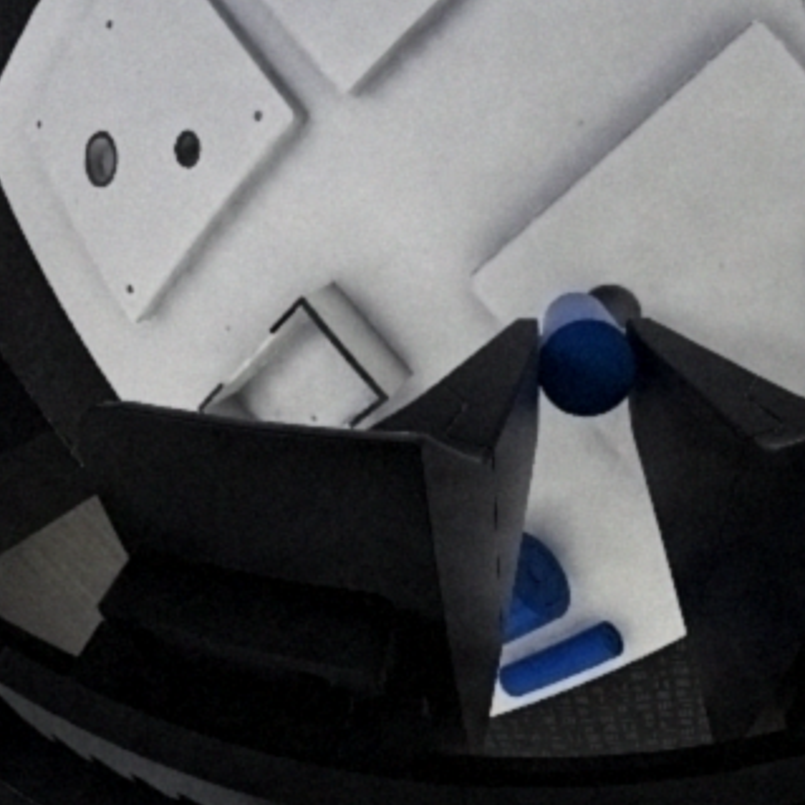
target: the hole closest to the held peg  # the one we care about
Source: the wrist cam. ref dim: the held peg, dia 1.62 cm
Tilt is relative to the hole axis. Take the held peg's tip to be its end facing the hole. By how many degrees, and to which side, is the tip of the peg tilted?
5° to the left
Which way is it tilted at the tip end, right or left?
left
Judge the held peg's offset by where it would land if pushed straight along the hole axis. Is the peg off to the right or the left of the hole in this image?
The left
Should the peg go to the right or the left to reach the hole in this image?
The right
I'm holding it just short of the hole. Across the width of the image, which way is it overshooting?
To the left.
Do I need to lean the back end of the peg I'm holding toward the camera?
No.
